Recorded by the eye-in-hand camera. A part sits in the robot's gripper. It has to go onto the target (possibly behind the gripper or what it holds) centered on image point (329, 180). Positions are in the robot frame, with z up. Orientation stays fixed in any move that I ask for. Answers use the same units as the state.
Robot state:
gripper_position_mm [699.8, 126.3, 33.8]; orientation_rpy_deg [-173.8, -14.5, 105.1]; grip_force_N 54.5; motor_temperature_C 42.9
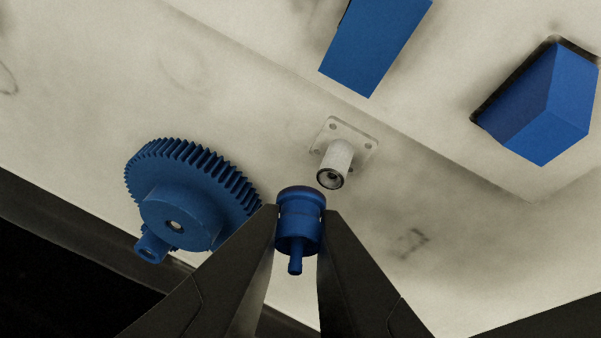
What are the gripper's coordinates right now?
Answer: [699.8, 126.3, 33.8]
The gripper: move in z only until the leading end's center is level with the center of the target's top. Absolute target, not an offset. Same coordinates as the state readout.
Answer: [699.8, 126.3, 26.8]
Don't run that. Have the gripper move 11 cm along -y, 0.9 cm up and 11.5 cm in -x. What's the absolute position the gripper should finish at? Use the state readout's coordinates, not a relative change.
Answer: [584.8, 16.3, 42.8]
